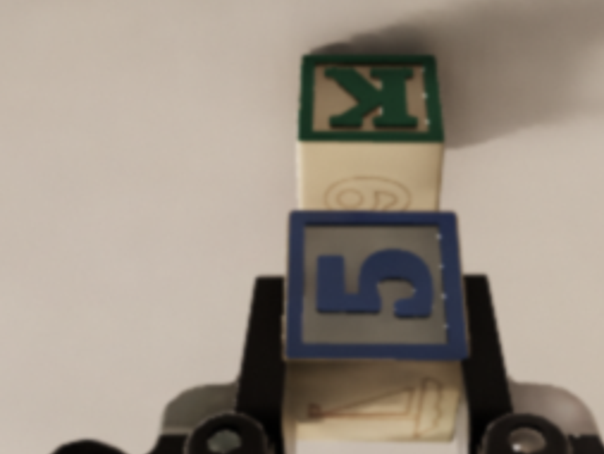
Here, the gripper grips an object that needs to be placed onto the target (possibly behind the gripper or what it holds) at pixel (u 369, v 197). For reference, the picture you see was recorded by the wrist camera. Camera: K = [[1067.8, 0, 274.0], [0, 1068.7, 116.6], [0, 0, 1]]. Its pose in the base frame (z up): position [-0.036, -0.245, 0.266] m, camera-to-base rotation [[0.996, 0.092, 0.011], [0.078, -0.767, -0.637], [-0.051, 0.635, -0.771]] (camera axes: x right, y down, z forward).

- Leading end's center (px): (370, 257)
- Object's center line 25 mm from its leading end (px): (373, 381)
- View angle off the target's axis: 44 degrees
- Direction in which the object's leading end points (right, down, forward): [0.04, -0.76, 0.65]
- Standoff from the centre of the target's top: 23.4 mm
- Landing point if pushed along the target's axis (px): (367, 172)

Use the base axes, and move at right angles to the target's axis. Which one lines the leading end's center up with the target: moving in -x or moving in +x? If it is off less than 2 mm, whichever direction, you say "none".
none

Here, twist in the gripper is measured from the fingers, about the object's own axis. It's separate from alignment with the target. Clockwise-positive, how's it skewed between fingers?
+2°

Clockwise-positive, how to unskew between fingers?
-2°

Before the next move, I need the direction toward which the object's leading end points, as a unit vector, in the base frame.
[-0.03, 0.18, -0.98]

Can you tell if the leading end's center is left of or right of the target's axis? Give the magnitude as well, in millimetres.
Left, 0.1 mm

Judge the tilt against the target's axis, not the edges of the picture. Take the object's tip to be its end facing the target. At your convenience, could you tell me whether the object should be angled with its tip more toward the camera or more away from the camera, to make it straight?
Away

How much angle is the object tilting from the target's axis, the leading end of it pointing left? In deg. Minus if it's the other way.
0

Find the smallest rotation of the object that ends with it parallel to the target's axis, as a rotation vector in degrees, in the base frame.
[-10, -2, 0]

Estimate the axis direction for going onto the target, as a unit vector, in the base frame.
[0.00, 0.00, -1.00]

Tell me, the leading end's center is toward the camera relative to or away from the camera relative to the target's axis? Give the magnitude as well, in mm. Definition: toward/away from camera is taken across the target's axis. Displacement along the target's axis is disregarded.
Toward, 7.1 mm

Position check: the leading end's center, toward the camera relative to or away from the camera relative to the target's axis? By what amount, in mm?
Toward, 7.1 mm
